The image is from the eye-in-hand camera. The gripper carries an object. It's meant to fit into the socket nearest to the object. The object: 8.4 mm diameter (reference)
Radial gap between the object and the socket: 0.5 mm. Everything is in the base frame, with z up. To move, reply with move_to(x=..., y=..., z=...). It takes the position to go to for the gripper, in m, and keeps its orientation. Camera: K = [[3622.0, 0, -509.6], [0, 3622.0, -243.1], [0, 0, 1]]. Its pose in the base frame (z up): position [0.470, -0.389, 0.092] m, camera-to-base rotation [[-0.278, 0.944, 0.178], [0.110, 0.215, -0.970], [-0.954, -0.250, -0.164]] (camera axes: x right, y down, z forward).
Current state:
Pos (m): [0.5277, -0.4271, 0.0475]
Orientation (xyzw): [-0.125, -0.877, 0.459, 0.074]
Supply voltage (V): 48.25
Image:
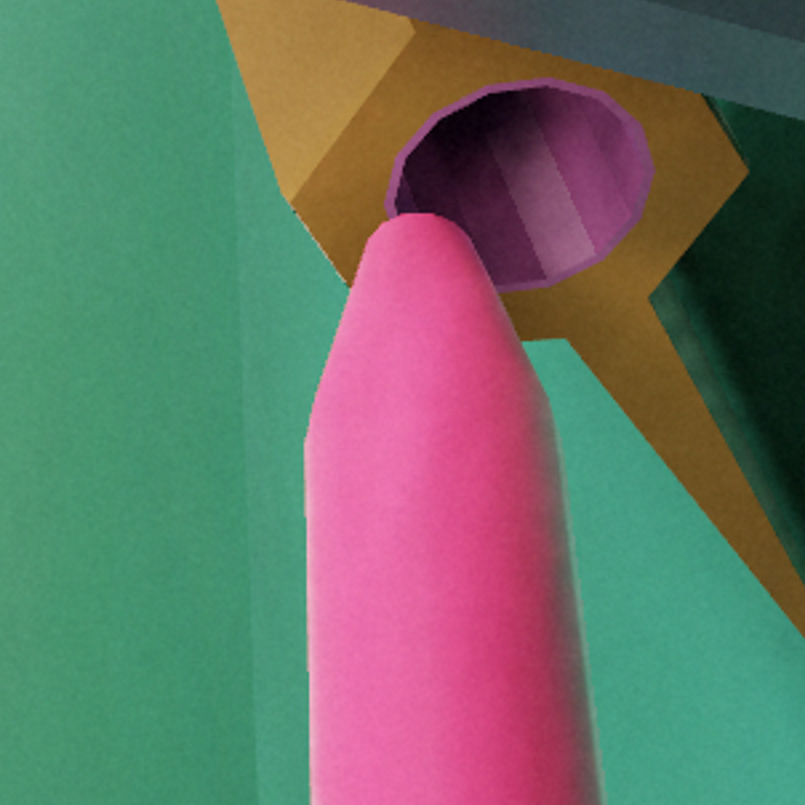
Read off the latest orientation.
[-0.125, -0.877, 0.459, 0.074]
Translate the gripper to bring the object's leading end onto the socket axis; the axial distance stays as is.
move_to(x=0.5270, y=-0.4269, z=0.0424)
